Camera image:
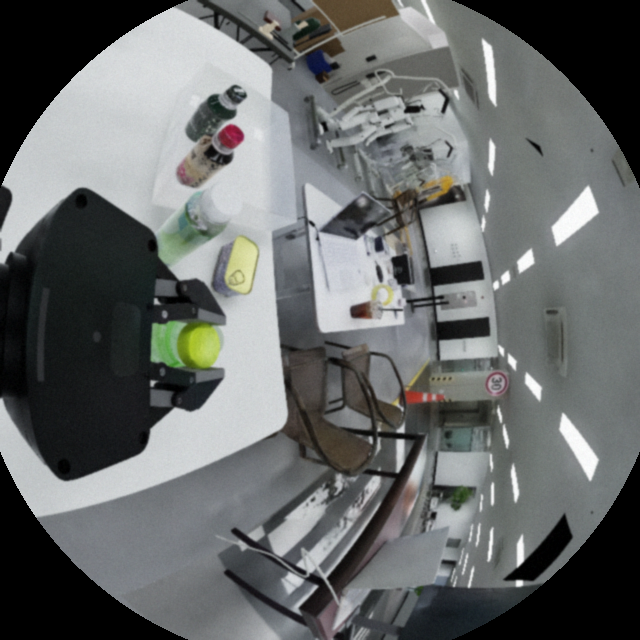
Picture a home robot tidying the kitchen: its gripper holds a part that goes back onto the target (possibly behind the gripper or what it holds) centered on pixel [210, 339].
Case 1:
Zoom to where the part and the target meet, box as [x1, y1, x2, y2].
[90, 300, 230, 440]
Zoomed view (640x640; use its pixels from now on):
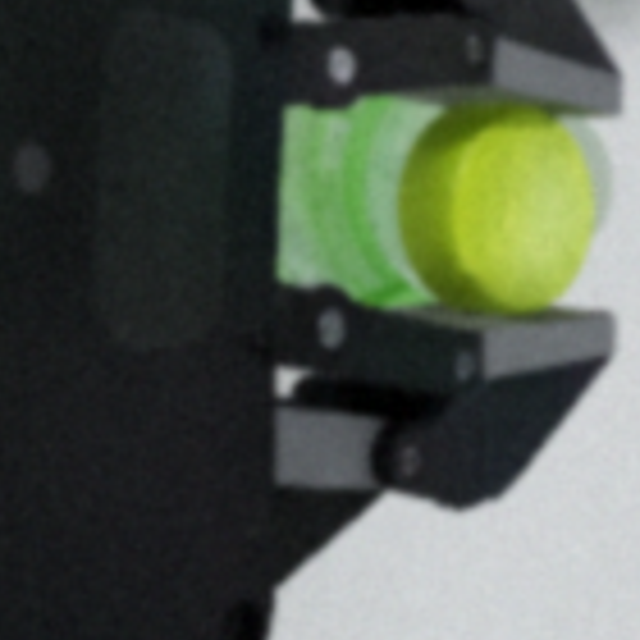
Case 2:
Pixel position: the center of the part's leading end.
[477, 207]
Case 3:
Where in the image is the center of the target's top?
[550, 181]
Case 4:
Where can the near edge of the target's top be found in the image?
[483, 183]
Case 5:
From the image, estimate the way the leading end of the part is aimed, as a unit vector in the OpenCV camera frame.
[-0.95, 0.05, 0.32]
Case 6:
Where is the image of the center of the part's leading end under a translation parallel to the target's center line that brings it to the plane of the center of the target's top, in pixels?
[436, 208]
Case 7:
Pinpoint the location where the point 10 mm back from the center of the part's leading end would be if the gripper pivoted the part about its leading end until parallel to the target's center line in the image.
[507, 207]
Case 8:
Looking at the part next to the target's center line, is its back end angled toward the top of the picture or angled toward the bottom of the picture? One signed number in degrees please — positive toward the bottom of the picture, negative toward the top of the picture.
+2
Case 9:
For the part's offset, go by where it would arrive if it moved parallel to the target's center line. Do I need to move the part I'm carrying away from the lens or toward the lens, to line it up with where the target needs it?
I need to move it away from the lens.
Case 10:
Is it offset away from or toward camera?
Toward
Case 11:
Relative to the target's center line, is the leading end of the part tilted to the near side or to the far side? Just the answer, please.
Near side
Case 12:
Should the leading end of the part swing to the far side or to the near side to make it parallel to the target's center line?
Far side
